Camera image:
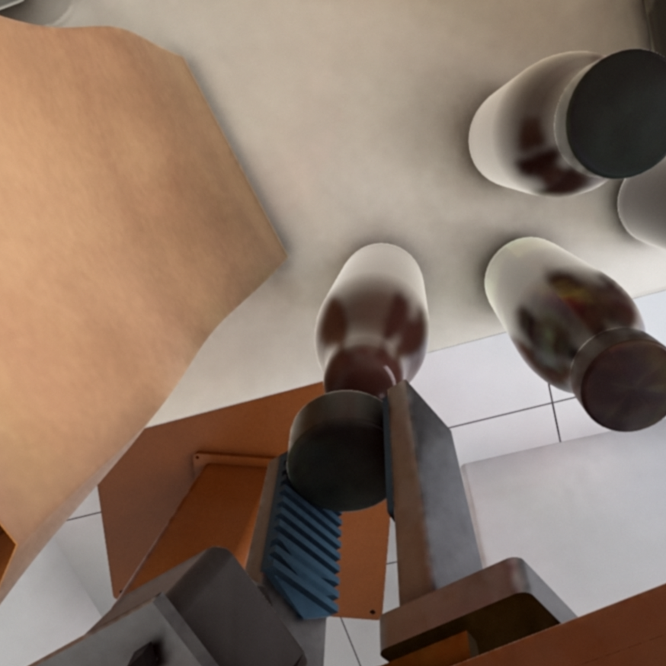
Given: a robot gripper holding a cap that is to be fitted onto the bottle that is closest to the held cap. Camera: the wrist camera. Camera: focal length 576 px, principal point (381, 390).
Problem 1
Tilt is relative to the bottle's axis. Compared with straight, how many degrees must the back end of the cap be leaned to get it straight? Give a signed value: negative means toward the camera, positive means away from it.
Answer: -8°

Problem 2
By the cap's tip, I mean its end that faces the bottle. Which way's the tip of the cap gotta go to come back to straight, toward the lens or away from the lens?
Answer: Away

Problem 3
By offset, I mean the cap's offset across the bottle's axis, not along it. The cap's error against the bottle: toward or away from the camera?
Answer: Away

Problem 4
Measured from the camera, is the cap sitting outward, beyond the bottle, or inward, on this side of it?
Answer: Outward

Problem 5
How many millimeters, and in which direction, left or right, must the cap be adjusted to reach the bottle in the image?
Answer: 1.9 mm, right

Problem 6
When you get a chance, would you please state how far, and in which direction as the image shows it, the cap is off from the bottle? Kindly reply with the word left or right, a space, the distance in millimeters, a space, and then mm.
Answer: left 1.9 mm
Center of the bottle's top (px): (361, 391)
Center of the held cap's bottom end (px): (345, 436)
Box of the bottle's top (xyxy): [329, 361, 394, 421]
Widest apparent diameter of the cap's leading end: 110 px
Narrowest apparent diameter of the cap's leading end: 89 px
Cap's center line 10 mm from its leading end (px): (346, 457)
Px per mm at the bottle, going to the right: 3.1
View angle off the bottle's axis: 23°
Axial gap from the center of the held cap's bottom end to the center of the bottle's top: 25.0 mm
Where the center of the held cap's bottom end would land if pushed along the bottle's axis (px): (353, 401)
